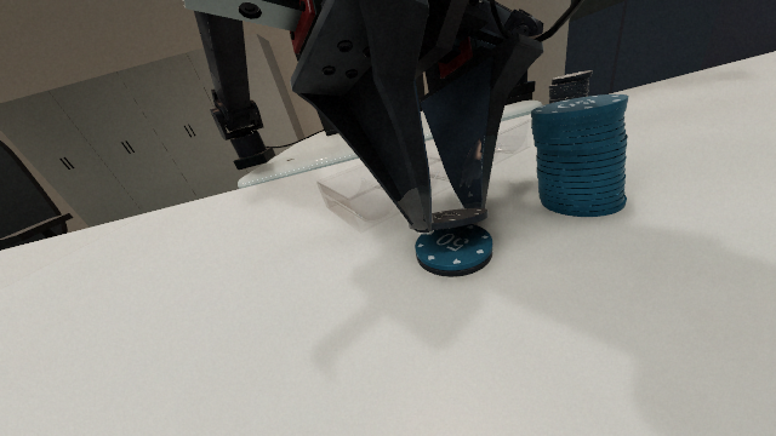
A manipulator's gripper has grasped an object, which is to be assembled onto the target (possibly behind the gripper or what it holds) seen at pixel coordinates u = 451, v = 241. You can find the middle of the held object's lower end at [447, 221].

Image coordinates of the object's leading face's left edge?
[409, 226]
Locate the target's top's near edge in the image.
[455, 265]
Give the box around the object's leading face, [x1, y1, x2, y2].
[409, 213, 488, 230]
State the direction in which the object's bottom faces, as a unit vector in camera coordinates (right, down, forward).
[0.18, 0.98, 0.11]
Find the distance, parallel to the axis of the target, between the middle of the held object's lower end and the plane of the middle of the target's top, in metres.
0.011 m
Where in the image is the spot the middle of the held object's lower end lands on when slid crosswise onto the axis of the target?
[449, 222]
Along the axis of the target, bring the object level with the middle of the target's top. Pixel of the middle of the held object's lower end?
[449, 240]
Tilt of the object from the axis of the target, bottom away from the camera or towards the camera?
towards
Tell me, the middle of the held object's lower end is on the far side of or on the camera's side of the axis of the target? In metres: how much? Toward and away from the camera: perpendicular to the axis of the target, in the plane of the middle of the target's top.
far side, 0.001 m
